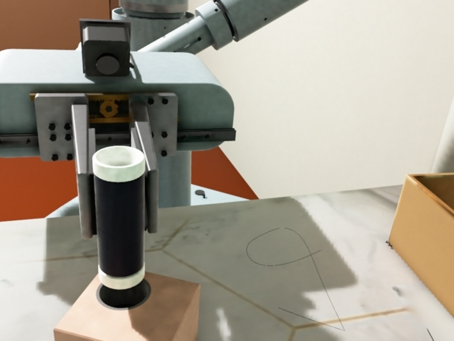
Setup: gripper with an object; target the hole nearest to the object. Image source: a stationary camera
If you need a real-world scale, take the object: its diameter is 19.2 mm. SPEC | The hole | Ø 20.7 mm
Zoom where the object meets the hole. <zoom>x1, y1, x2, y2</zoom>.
<zoom>20, 100, 250, 330</zoom>
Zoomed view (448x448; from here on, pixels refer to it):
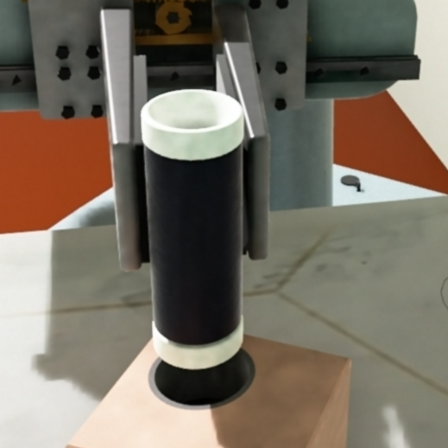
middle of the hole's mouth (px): (202, 372)
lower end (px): (198, 340)
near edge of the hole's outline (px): (203, 405)
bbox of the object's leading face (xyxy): [153, 312, 242, 370]
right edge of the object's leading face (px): (242, 337)
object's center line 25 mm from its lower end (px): (196, 247)
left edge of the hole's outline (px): (154, 377)
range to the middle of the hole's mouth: 21.5 cm
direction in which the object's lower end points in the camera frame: [-0.08, 0.88, 0.46]
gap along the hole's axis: 7.5 mm
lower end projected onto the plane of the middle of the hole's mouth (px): (199, 366)
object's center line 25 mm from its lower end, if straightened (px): (195, 245)
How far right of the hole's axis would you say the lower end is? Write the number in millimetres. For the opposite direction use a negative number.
-0.5
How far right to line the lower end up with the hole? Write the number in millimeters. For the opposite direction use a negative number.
0.5
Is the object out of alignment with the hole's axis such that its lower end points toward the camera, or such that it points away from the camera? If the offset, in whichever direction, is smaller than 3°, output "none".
none
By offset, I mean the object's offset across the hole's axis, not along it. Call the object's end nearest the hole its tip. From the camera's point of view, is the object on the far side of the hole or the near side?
The far side
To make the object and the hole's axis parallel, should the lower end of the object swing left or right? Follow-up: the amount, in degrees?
0°
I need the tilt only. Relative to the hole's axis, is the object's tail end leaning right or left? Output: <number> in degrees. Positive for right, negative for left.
0
